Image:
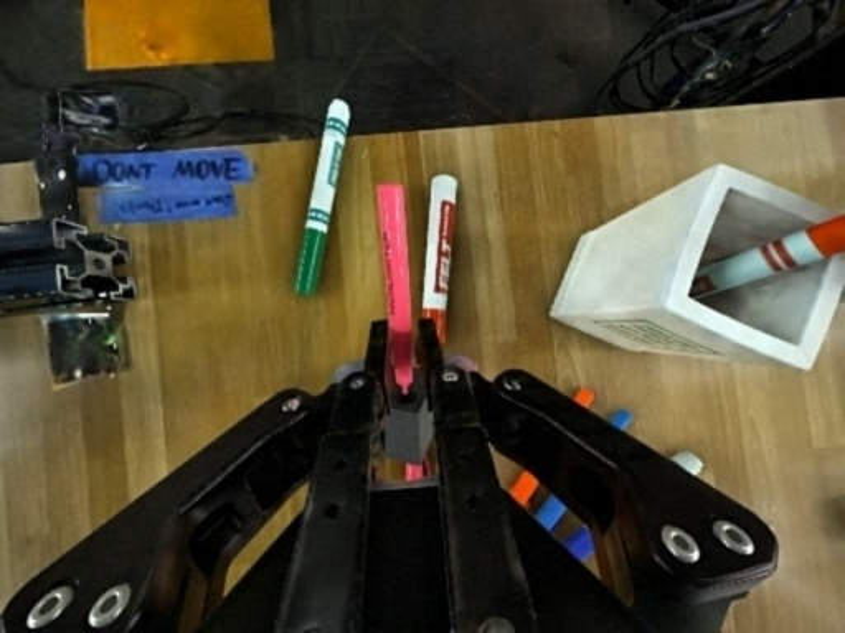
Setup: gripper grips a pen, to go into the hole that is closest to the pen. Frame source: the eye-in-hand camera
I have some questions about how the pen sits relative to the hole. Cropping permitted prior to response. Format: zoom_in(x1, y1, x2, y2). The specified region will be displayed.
zoom_in(330, 300, 500, 470)
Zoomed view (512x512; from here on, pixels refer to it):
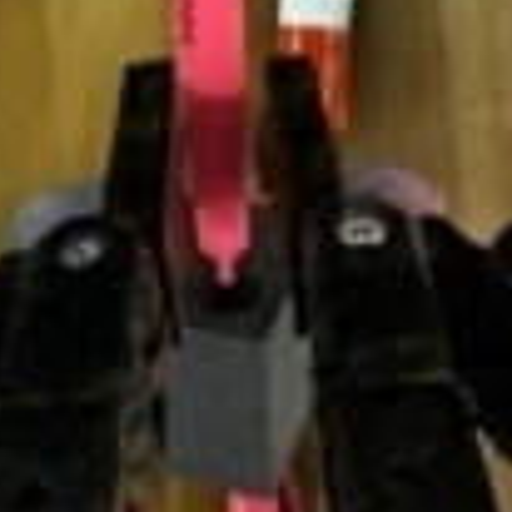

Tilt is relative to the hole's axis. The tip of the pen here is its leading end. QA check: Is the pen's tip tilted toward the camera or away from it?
The tip is tilted 9° away from the camera.

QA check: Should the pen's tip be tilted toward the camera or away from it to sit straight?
The tip should be tilted 9° toward the camera.
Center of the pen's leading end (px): (226, 282)
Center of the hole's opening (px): (225, 291)
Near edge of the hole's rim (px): (227, 314)
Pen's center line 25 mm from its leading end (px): (218, 165)
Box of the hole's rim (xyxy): [189, 269, 262, 314]
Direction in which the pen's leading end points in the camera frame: [0.02, 0.87, 0.49]
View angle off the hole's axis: 54°
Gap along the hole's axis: 2 mm
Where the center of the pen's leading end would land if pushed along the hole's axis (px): (227, 291)
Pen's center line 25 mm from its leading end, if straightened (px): (218, 152)
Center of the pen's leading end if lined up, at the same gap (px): (225, 282)
